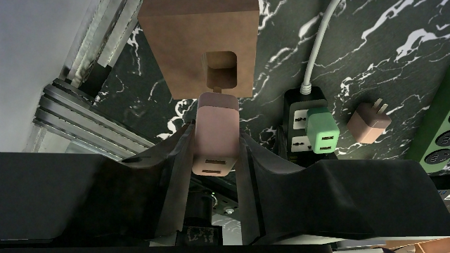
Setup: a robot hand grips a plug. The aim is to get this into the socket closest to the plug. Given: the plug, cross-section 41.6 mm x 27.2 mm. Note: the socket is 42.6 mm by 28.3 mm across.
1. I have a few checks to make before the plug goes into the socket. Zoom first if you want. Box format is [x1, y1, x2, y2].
[140, 10, 320, 190]
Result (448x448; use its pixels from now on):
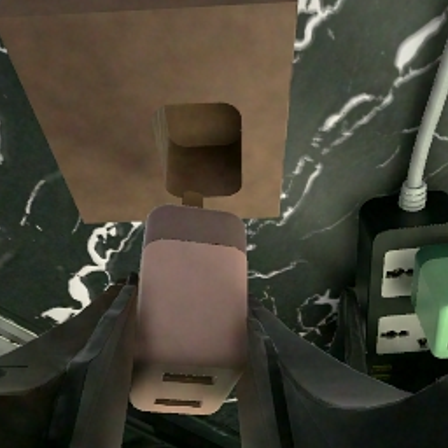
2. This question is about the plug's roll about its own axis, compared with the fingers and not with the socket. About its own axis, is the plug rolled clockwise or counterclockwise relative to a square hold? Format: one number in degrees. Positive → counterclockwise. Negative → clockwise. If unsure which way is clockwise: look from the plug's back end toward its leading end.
-9
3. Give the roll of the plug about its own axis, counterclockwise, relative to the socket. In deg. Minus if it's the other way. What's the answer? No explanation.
-15
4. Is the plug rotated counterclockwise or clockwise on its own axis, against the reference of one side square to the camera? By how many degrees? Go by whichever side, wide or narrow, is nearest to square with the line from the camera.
8 deg clockwise
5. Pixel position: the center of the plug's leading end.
(189,206)
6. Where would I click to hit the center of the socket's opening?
(200,155)
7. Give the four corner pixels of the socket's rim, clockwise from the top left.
(148,105), (241,101), (242,196), (167,198)
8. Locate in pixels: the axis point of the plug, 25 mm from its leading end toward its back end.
(187,272)
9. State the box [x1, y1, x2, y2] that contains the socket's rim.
[148, 101, 242, 198]
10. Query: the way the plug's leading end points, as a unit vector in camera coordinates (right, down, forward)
[0.00, -0.86, 0.52]
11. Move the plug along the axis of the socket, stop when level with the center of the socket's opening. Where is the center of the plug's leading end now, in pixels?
(191,154)
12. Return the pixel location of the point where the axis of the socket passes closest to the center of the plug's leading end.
(198,207)
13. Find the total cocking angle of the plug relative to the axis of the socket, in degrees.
1
